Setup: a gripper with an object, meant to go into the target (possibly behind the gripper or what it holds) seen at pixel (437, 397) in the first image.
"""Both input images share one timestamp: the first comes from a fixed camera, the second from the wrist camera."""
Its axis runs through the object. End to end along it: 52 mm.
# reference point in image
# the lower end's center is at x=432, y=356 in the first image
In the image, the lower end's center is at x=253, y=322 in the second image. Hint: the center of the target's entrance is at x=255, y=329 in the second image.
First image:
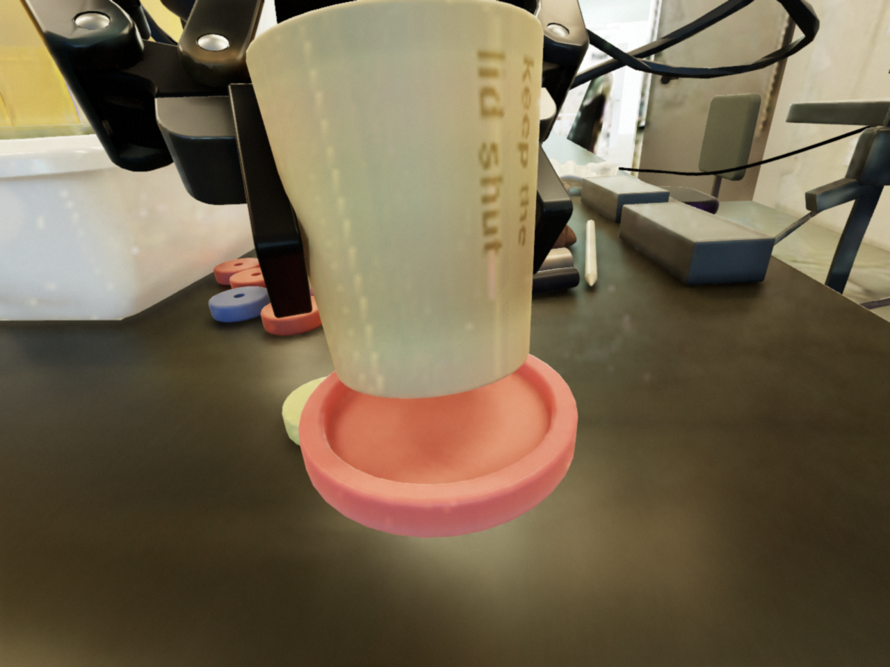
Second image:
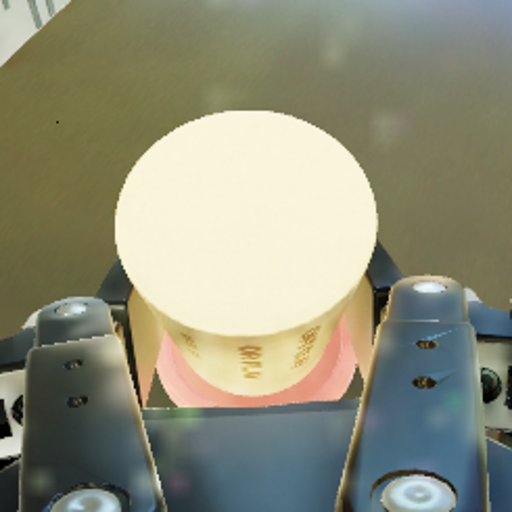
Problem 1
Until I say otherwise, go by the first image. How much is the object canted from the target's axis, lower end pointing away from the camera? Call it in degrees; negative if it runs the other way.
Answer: -8
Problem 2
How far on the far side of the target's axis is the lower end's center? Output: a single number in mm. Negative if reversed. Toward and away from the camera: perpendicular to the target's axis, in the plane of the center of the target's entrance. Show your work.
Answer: The first image: lower end at x=432, y=356, target at x=437, y=397
The second image: lower end at x=253, y=322, target at x=255, y=329
Let g be the gap along the axis, d the offset away from the first image's camera, and s the offset to the right in the first image
s ≈ -0.3 mm
In the first image it looks 8.1 mm out along the axis: 0.82 g + 0.57 d = 8.1
In the second image it looks 1.8 mm out along the axis: 0.49 g - 0.83 d + 0.26 s = 1.8
Solving: g = 8.1 mm, d = 2.5 mm
Final answer: +2.5
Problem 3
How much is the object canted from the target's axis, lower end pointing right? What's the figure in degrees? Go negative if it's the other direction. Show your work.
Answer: Lower end at x=432, y=356
50 mm back along its center line: x=399, y=70
If it were straight, that would be at x=411, y=60
The difference has a component of 13.2 px left
At about 6.46 px/mm, that's 13.2 / 6.46 = 2.0 mm
Its top leans asin(2.0 / 50) = 2° that way, so its lower end points right
Final answer: +2
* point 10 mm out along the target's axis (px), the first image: x=434, y=353
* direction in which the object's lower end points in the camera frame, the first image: [0.10, 0.95, 0.31]
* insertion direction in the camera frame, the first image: [0.05, 0.89, 0.44]
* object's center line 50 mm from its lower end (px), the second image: x=245, y=218
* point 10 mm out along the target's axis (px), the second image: x=254, y=309
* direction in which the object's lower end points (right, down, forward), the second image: [0.09, 0.37, 0.93]
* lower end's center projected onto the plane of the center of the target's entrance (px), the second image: x=253, y=338
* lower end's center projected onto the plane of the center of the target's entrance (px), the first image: x=435, y=390
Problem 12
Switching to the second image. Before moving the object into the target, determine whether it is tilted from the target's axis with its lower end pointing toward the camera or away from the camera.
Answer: away
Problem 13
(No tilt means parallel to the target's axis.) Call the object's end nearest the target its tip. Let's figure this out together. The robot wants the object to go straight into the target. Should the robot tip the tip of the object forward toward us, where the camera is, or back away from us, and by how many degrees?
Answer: Forward toward us, 9 degrees.
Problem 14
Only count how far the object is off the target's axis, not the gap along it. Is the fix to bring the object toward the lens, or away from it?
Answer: Away from the lens, 2.5 mm.
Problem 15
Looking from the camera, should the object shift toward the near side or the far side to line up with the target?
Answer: Far side
